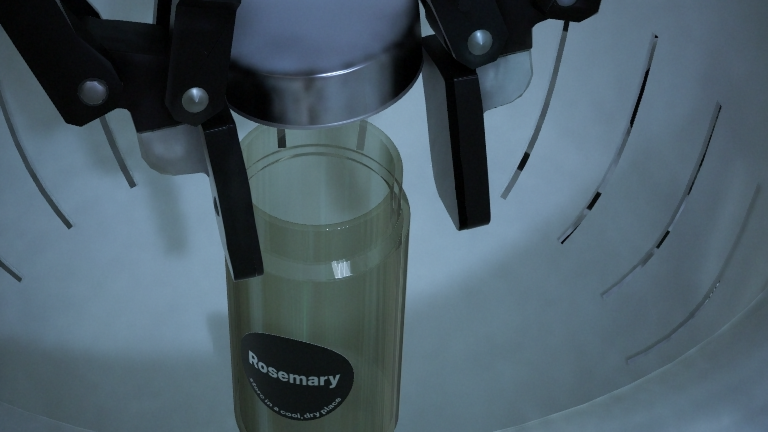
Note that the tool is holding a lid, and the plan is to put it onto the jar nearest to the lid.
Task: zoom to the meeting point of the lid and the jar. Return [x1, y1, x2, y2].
[140, 0, 470, 330]
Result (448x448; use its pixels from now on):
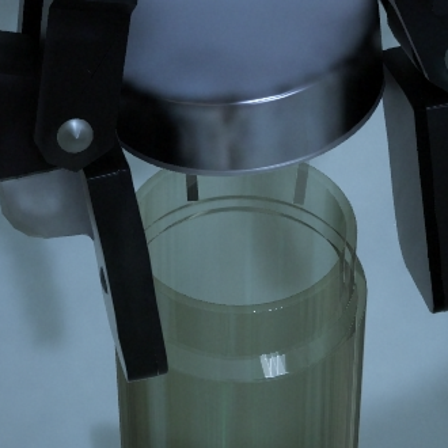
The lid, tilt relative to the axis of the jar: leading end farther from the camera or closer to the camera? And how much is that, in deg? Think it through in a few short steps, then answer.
Leading end at x=241, y=87
10 mm back along its center line: x=234, y=34
If it were straight, that would be at x=241, y=37
The difference has a component of 3.3 px farther from the camera
At about 4.24 px/mm, that's 3.3 / 4.24 = 0.8 mm
Its top leans asin(0.8 / 10) = 5° that way, so its leading end points closer to the camera
=> closer, 5 degrees
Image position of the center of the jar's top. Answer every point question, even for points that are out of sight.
x=239, y=226
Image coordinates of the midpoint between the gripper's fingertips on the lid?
x=290, y=324
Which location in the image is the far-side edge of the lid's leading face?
x=242, y=4
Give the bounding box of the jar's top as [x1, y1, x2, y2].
[122, 147, 356, 311]
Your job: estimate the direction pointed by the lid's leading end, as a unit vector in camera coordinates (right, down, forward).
[0.08, 0.75, 0.66]
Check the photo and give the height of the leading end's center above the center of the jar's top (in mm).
30.5 mm
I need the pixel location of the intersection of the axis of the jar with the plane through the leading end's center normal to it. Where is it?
x=239, y=85
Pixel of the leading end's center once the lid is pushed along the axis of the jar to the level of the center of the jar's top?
x=241, y=228
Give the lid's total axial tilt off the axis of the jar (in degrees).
8 degrees
